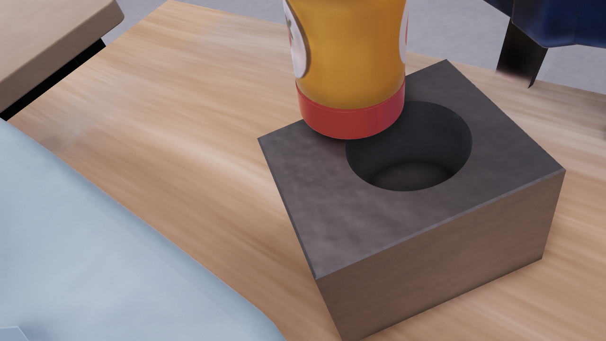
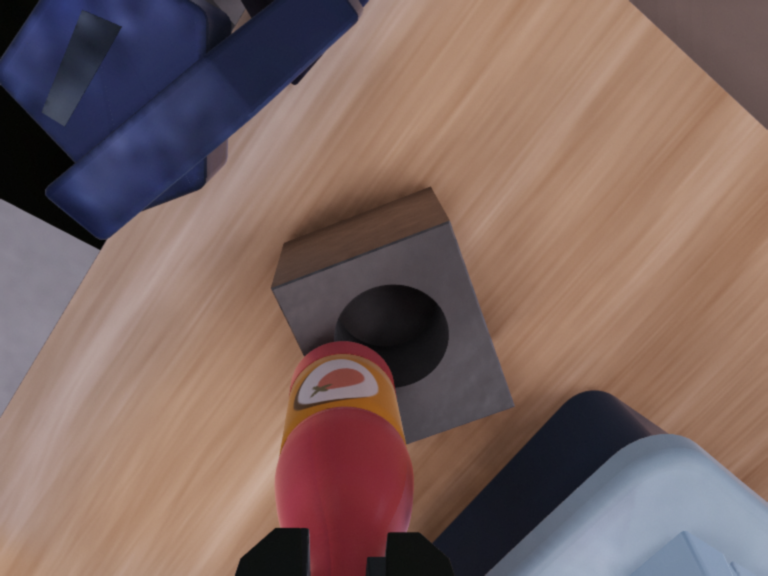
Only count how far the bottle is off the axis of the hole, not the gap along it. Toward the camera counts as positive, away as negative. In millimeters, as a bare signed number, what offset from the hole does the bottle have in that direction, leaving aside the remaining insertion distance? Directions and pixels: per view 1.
-16.5
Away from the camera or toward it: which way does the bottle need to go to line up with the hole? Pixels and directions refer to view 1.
toward
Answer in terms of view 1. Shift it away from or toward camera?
Toward
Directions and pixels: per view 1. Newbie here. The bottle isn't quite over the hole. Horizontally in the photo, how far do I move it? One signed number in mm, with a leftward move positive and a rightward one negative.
-14.7 mm
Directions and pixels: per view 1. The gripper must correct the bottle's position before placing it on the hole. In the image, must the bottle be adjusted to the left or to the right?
To the right
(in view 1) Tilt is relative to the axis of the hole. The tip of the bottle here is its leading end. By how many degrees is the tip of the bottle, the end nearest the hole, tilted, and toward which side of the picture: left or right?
7° to the left
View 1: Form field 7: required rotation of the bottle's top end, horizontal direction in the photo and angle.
Left, 7°
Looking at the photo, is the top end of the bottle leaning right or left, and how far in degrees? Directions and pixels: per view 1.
Right, 7°
